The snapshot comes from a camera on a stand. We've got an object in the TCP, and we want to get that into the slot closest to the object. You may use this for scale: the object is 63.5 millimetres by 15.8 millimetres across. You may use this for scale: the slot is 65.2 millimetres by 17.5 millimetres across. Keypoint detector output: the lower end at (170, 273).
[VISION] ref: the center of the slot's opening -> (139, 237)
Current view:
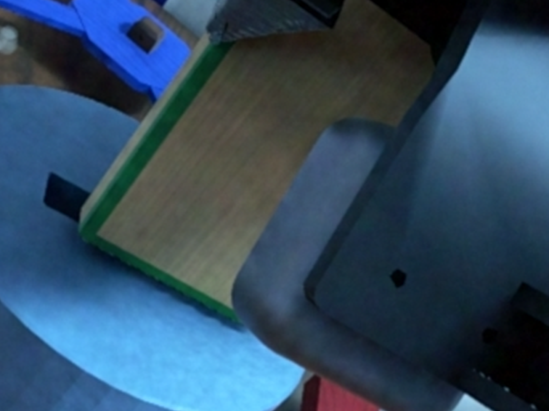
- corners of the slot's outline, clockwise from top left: (49, 170), (225, 266), (226, 300), (42, 203)
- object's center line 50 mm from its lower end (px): (270, 148)
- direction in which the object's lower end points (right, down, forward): [-0.58, 0.65, 0.49]
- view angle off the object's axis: 62 degrees
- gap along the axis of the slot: 2.6 mm
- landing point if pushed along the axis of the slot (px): (165, 278)
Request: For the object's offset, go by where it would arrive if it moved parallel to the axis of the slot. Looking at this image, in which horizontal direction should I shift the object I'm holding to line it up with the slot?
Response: To the left.
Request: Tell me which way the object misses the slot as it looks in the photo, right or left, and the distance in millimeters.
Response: Right, 14.0 millimeters
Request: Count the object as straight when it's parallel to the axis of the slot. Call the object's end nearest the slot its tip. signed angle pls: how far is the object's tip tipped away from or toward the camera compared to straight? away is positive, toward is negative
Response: -4°
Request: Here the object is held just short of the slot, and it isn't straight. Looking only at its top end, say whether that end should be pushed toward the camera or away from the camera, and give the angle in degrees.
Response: Toward the camera, 4°
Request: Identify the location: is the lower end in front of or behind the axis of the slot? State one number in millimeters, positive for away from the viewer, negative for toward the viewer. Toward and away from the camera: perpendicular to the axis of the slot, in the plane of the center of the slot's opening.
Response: -9.1
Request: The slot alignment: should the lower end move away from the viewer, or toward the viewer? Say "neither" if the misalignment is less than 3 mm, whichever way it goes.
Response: away
